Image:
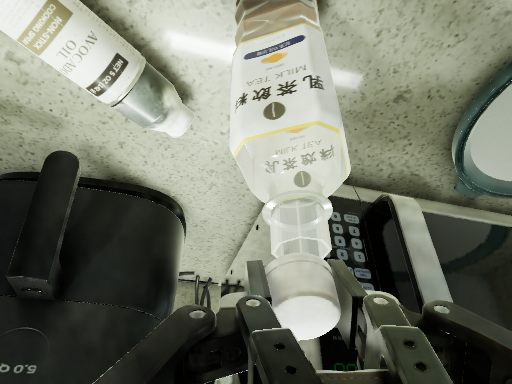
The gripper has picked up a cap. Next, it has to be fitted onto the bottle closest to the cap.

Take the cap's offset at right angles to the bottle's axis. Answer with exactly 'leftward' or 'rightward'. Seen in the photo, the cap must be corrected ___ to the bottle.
rightward
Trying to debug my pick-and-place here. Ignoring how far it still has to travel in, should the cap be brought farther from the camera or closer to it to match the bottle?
Closer
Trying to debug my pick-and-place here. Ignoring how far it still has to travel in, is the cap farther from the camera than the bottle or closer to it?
Farther
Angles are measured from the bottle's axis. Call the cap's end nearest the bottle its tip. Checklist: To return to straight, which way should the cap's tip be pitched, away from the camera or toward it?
The tip should be pitched 16° toward the camera.
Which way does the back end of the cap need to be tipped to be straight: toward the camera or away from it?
The back end needs to be tipped away from the camera.
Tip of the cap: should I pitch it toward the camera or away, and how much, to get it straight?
Toward, 16°
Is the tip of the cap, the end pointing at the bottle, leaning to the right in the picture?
No
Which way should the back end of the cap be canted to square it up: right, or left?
It should be canted left.
